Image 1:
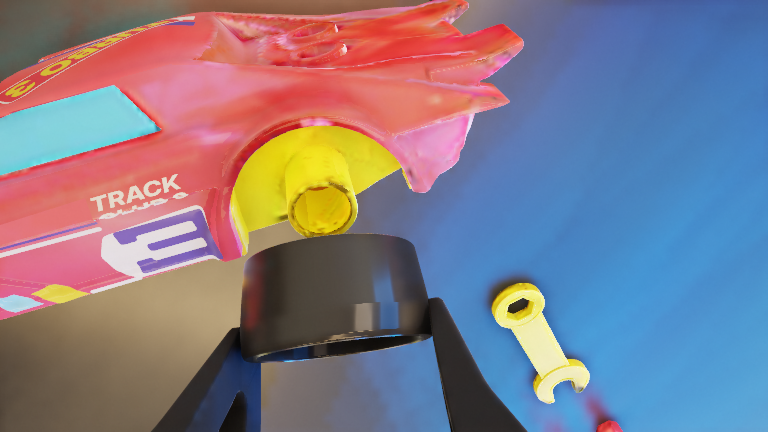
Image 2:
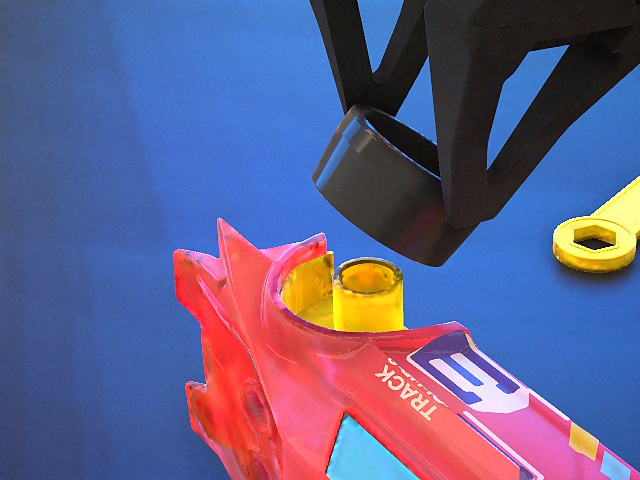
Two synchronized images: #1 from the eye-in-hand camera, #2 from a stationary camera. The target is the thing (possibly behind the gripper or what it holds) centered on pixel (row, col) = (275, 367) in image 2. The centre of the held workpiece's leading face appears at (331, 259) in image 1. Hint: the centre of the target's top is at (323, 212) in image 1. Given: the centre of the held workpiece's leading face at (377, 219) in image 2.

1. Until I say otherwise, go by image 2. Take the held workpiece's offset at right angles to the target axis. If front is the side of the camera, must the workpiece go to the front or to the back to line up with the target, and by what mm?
To the front, 1.5 mm.
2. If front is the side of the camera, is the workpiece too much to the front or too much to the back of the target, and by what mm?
Too much to the back, 1.5 mm.
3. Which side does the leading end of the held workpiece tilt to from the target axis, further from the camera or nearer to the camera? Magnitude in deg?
nearer, 15°
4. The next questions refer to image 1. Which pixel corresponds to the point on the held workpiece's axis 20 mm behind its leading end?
(339, 337)
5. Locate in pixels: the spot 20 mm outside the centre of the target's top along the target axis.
(330, 254)
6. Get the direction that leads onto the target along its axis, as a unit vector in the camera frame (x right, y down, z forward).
[-0.19, -0.54, 0.82]
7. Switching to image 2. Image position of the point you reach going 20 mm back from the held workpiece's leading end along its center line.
(418, 160)
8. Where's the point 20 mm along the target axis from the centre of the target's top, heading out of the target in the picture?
(366, 215)
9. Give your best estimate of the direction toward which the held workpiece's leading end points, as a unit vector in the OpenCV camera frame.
[-0.55, 0.80, 0.26]
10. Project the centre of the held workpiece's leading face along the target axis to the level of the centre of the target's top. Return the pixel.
(378, 272)
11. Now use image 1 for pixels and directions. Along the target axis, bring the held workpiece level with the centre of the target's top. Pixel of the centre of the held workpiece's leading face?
(324, 222)
